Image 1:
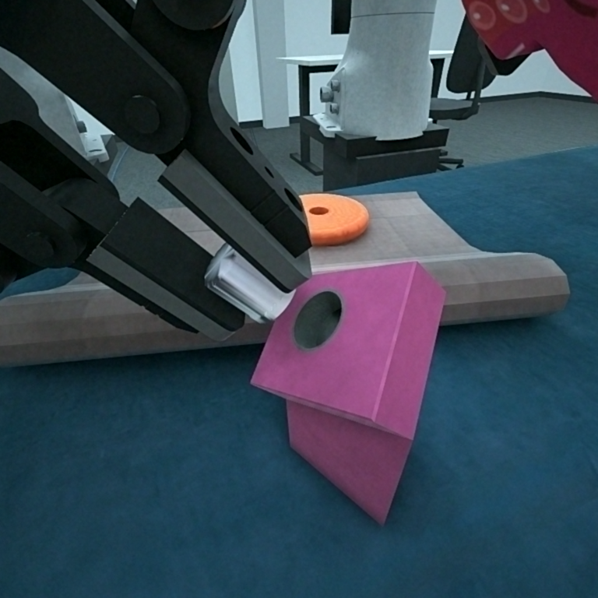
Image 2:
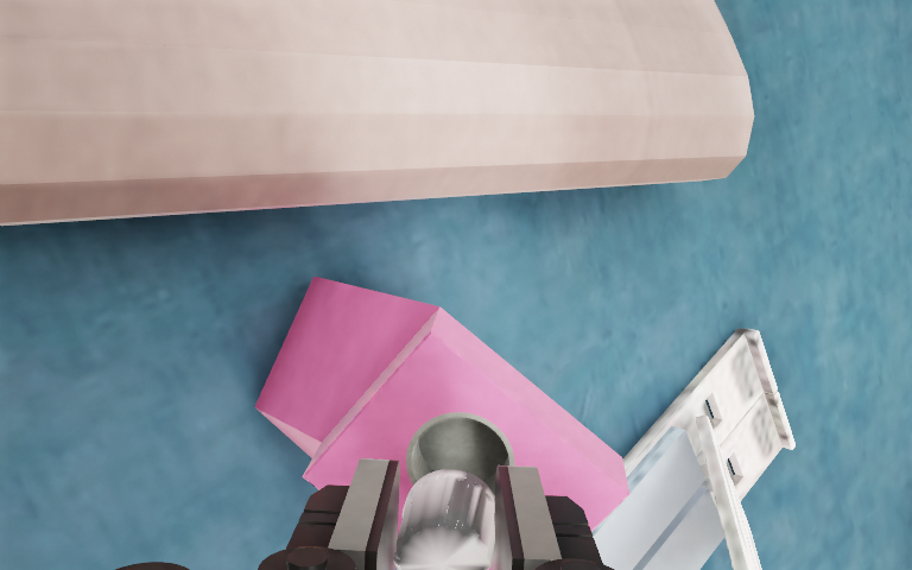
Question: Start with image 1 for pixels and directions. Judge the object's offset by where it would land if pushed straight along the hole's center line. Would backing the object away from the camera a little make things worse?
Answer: No
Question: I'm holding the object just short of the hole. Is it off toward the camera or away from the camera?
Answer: It's off toward the camera.
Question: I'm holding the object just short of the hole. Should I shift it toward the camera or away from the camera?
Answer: I should shift it away from the camera.
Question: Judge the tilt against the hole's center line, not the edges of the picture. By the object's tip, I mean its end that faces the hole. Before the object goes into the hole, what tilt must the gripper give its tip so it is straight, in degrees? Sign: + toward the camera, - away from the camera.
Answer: -3°
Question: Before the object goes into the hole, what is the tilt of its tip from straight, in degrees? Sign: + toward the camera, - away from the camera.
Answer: +3°
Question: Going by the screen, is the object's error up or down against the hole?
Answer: The error is down on the screen.
